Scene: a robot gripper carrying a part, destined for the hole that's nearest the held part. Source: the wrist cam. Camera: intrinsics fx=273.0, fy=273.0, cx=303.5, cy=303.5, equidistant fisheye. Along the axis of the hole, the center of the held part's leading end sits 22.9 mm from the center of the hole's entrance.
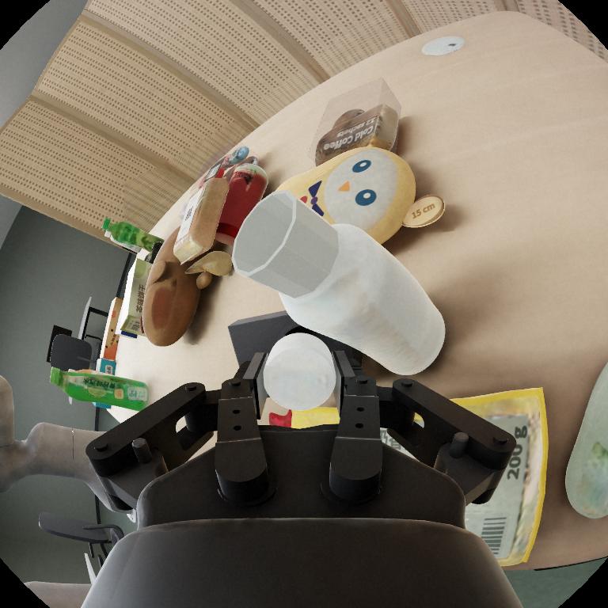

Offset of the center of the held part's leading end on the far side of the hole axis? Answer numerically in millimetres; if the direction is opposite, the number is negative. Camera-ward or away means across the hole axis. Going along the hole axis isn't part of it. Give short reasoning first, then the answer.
Leading end at (300, 362), hole at (307, 353)
Gap along the axis ≈ 22.9 mm
Pushed straight in, it lands at (304, 350)
Its miss has a component of 2.4 px toward the camera
Scale that way ≈ 1.4 px/mm
Offset = 2.4 / 1.4 = 1.7 mm
So: -1.7
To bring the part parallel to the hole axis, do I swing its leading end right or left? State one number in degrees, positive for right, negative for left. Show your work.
Leading end at (300, 362)
20 mm back along its center line: (299, 377)
If it were straight, that would be at (295, 376)
The difference has a component of 3.8 px right
At about 1.92 px/mm, that's 3.8 / 1.92 = 2.0 mm
Its tail end leans asin(2.0 / 20) = 6° that way, so its leading end points left
So: 6
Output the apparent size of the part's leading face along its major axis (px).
63 px
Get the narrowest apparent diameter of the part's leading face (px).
58 px
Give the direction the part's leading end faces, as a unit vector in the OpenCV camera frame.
[0.02, -0.17, 0.99]
